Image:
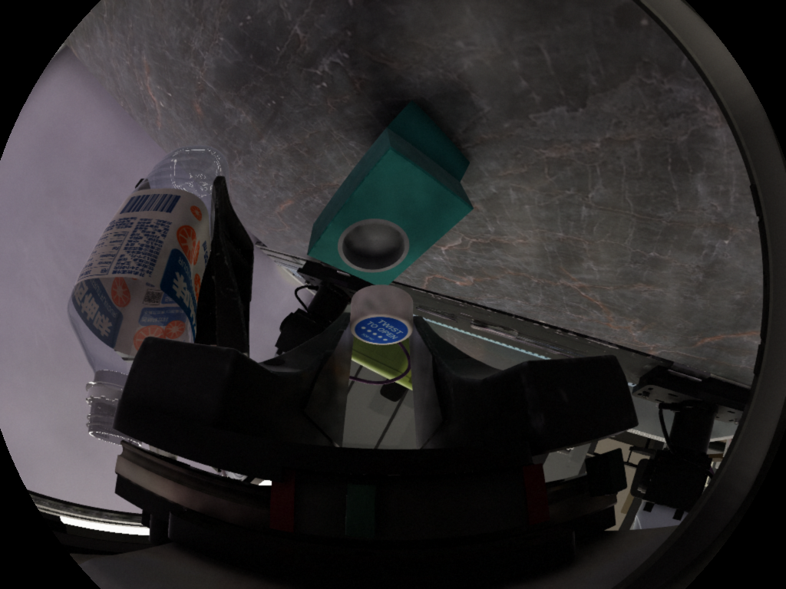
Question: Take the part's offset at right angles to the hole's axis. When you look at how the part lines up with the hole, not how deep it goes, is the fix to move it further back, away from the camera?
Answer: No
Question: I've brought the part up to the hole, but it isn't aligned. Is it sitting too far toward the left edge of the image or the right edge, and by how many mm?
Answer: The right edge, 3 mm
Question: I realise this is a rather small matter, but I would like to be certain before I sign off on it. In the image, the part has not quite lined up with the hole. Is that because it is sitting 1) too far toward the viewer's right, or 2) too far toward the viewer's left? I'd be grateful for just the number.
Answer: 1
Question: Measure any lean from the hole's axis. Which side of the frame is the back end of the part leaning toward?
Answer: Left
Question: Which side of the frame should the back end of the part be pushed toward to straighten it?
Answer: Right
